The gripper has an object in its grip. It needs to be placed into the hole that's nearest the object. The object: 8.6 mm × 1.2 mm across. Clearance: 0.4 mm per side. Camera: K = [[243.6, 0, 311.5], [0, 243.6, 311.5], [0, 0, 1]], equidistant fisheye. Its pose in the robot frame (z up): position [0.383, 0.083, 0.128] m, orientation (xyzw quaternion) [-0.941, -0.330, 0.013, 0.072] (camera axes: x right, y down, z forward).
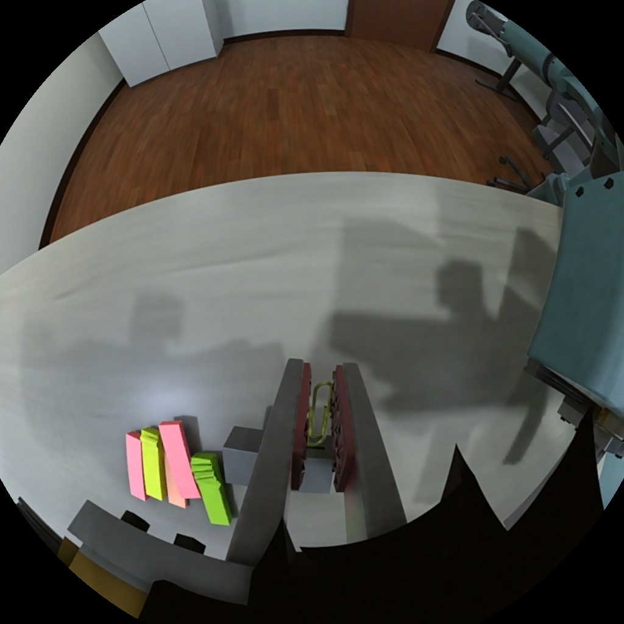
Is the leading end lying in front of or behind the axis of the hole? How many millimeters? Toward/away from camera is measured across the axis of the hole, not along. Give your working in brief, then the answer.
Leading end at [314, 445], hole at [314, 447]
Gap along the axis ≈ 2.6 mm
Pushed straight in, it lands at [314, 450]
Its miss has a component of 2.4 px toward the viewer
Scale that way ≈ 1.36 px/mm
Offset = 2.4 / 1.36 = 1.8 mm
Final answer: in front, 1.8 mm

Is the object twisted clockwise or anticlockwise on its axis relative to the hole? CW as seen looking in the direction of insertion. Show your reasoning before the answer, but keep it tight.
Across its leading end, its midline runs from [307, 447] to [321, 443]
Matched to the hole, that would run from [307, 444] to [322, 445]
So it's rolled about 22° anticlockwise
Final answer: anticlockwise

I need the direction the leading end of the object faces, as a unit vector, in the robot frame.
[0.51, -0.73, -0.45]

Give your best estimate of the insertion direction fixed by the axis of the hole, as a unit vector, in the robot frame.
[0.54, -0.81, -0.22]

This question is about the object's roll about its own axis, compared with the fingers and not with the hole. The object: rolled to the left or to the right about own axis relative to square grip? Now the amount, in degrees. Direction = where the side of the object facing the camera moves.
right, 23°

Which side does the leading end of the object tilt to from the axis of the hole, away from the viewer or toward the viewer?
away

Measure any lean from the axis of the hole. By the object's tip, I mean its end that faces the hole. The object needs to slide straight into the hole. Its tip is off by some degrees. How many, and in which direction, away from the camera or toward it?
14 degrees, away from the camera.

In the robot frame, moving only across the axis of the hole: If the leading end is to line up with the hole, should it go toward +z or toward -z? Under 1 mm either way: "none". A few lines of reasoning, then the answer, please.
Move to the right ≈ -0.1 mm, along [0.84, 0.54, 0.08]
Move away from the viewer ≈ 1.8 mm, along [-0.06, 0.23, -0.97]
z: -0.1 × 0.08 + 1.8 × -0.97 = -1.8 mm
Final answer: -z
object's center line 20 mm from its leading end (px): [319, 410]
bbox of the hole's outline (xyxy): [303, 445, 325, 449]
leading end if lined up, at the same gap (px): [315, 442]
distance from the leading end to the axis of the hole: 1.8 mm
